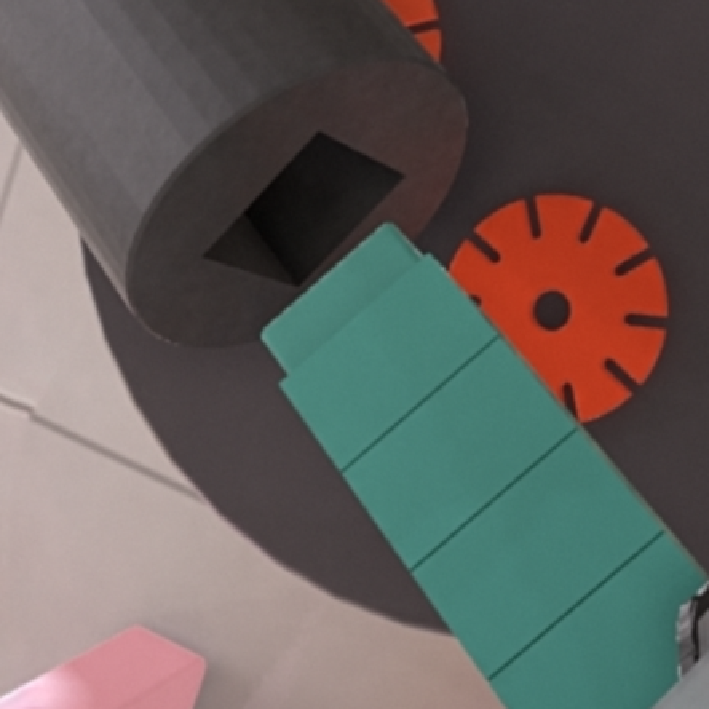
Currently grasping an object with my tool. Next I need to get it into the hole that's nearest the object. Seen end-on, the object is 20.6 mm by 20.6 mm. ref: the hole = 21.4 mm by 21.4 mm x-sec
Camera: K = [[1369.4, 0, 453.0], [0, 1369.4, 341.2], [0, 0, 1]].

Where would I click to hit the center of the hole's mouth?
[307, 214]

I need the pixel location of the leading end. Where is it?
[359, 309]

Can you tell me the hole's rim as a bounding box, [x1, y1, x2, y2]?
[201, 130, 406, 287]

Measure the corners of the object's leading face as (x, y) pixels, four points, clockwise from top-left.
[256, 332], [387, 218], [452, 287], [334, 390]

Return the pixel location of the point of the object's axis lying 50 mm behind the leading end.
[629, 657]

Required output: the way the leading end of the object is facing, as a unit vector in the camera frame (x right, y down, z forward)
[-0.54, -0.66, 0.52]

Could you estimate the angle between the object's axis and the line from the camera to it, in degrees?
55.4°

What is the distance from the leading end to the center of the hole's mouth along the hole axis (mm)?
21.0 mm

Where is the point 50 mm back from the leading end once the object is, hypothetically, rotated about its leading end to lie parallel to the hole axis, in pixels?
[634, 673]

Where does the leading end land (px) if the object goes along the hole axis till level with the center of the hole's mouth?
[264, 182]

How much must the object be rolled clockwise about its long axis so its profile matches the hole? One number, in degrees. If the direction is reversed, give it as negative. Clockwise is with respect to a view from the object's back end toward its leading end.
-11.7

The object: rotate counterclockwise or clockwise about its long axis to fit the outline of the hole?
Counterclockwise

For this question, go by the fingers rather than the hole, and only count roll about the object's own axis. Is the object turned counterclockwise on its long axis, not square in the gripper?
No

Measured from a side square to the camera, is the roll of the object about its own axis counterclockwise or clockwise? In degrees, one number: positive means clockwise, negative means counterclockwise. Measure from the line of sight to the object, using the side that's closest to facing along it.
-6.2

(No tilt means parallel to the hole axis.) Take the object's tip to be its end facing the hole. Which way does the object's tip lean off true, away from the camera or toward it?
Away

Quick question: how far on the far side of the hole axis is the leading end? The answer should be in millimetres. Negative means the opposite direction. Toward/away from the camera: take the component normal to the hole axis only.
-11.5

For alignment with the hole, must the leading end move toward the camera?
No

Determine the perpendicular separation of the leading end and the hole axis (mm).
11.6 mm
